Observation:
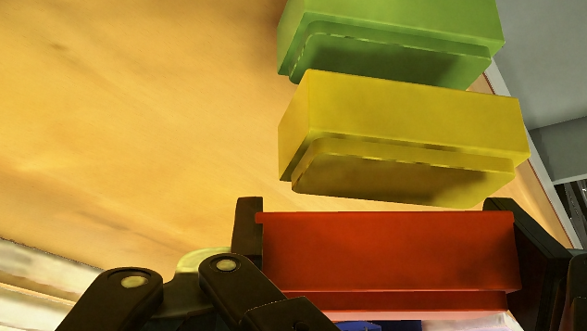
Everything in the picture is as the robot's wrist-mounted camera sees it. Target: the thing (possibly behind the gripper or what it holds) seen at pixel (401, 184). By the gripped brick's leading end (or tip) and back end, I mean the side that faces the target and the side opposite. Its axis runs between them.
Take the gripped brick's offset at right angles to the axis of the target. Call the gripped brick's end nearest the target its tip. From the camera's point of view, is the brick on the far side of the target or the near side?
The near side
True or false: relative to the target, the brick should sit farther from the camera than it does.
True
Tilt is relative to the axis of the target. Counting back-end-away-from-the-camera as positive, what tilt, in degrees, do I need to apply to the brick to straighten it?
-7 degrees
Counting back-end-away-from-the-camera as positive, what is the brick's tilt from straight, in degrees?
7 degrees
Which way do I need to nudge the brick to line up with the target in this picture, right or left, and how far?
Right, 8.9 mm
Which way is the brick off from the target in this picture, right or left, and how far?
Left, 8.9 mm
